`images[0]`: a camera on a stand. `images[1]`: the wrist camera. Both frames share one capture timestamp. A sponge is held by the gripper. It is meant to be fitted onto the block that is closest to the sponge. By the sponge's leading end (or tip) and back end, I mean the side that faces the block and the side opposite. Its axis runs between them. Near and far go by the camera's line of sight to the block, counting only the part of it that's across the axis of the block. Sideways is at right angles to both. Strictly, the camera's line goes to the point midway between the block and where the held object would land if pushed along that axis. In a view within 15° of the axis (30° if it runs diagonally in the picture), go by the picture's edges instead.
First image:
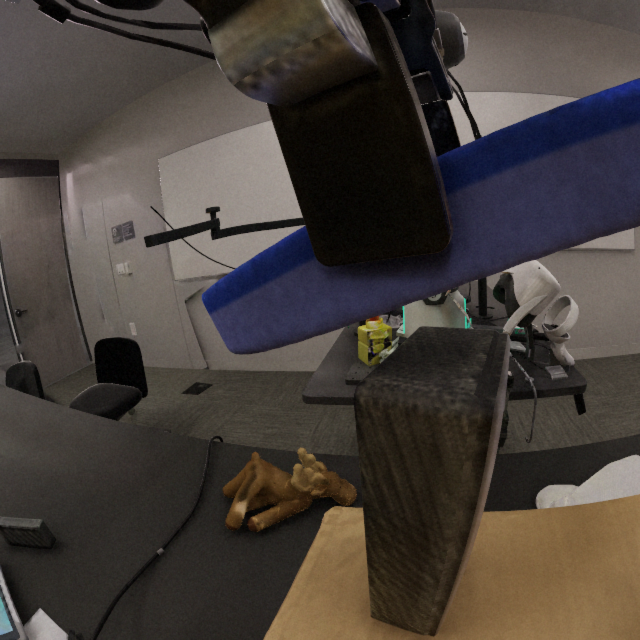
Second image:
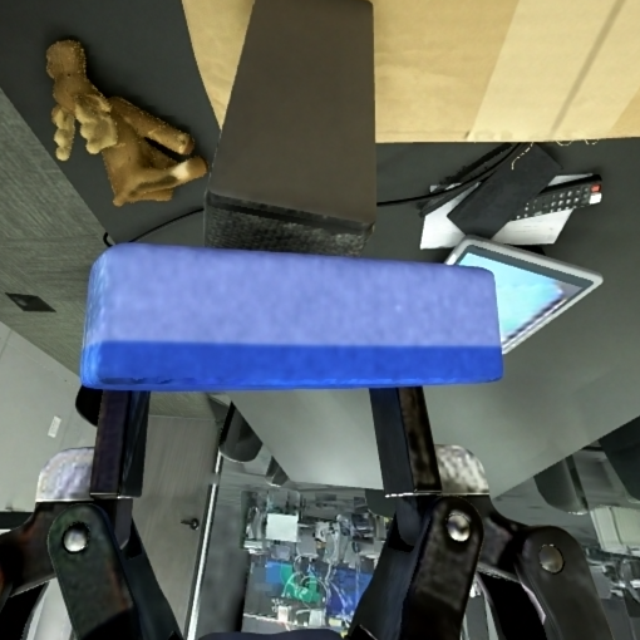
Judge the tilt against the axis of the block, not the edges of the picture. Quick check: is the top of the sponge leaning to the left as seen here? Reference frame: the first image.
Yes.
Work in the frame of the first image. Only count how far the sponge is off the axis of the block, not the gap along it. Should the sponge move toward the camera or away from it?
toward
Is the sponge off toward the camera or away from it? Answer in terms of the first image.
away
